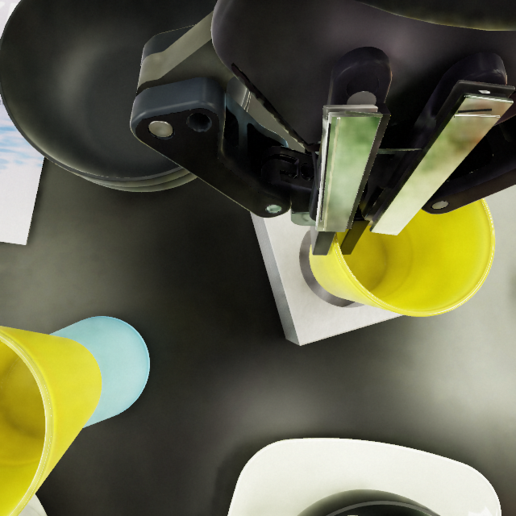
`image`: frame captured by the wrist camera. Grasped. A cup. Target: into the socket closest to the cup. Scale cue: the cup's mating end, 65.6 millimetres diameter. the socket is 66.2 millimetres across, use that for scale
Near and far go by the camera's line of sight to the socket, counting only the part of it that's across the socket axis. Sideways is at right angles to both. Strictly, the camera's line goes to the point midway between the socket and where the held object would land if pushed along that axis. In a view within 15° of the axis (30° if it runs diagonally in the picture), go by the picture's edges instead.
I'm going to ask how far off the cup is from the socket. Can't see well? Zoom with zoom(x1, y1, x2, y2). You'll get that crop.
zoom(260, 150, 450, 340)
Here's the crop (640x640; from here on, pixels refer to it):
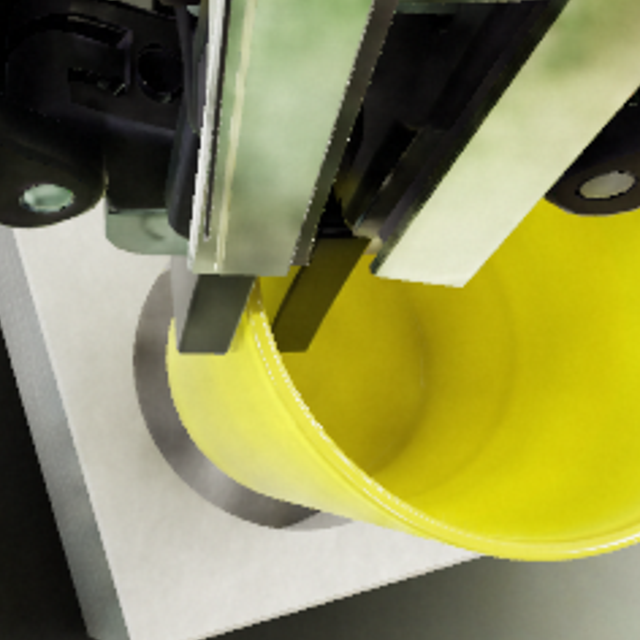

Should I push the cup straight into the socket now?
No. Tilt the cup's tail end 3° toward the camera, pivoting on its leading end. Then push it straight in.
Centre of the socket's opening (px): [295, 365]
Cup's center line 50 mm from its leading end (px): [413, 313]
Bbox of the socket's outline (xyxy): [133, 206, 454, 530]
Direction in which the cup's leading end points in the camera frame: [-0.12, 0.17, 0.98]
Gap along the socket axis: 2 mm
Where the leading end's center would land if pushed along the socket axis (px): [295, 366]
